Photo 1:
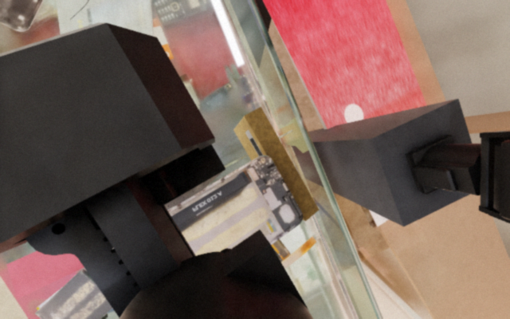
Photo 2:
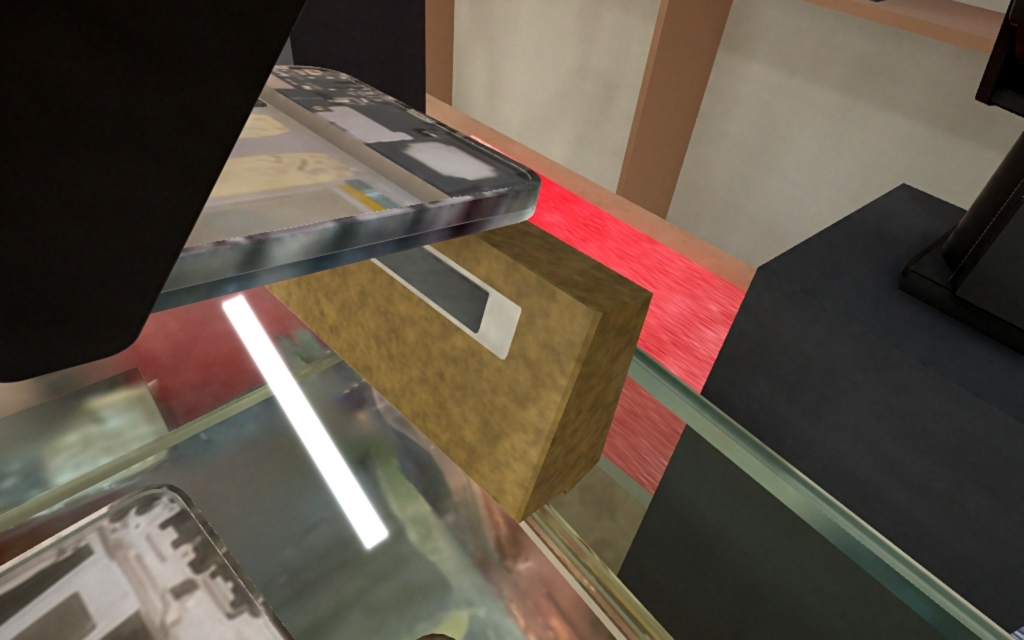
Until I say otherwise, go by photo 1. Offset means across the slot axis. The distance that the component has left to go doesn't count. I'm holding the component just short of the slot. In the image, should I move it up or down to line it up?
up
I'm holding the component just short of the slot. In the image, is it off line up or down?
down
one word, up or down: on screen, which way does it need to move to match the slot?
up
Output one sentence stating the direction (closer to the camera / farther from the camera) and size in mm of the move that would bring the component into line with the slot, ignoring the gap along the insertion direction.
Move it 26.8 mm farther from the camera.
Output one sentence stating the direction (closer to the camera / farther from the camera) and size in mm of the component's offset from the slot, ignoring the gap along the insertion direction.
The component is 26.8 mm closer to the camera.
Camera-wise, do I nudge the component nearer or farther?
farther
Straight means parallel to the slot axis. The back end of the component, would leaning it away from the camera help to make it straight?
No
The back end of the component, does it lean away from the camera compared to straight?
Yes
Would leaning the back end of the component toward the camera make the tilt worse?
No
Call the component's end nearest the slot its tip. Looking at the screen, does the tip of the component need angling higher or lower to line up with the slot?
Higher
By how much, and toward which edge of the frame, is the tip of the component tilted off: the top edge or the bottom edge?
2° toward the bottom edge
